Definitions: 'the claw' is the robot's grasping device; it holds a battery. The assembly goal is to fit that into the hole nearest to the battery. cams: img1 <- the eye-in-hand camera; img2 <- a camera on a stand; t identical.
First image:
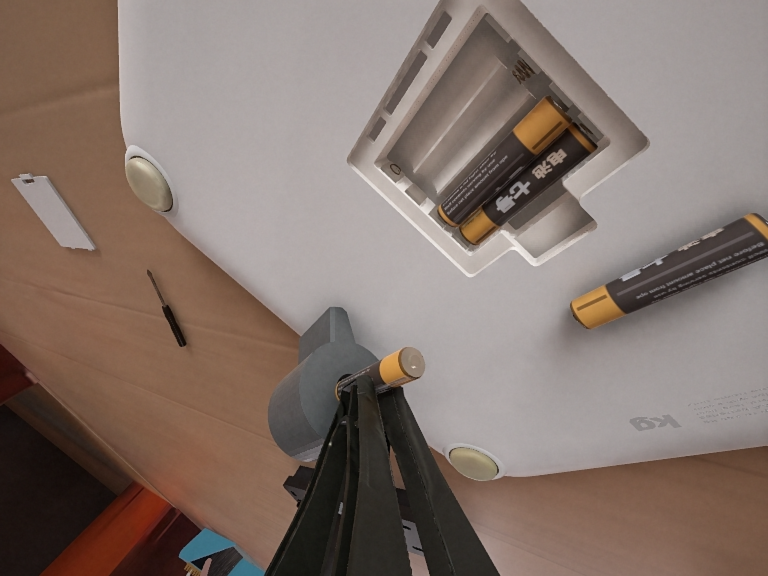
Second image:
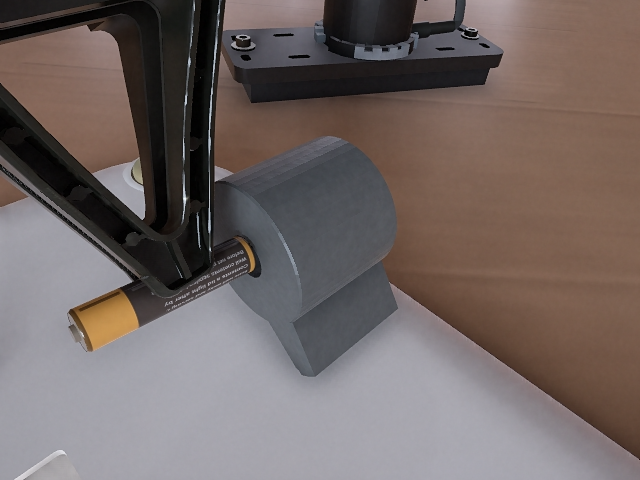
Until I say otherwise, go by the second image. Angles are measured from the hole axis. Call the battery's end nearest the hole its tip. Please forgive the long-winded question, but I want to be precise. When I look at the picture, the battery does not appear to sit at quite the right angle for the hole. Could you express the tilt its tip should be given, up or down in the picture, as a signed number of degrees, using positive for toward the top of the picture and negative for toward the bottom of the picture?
+3°

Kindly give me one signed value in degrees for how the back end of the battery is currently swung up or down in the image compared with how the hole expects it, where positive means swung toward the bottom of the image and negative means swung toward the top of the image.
-3°

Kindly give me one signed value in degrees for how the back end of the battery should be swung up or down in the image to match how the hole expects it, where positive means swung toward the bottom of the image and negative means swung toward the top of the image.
+3°

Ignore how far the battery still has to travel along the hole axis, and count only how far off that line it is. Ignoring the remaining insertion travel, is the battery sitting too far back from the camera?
No.

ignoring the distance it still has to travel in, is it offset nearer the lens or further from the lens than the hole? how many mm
nearer the lens, 3.4 mm

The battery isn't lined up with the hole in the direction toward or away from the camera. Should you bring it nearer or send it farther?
Farther

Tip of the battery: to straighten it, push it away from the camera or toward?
Toward

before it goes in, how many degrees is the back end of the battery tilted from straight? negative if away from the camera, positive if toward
+2°

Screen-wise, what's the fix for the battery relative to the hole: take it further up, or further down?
Take it further down on the screen.
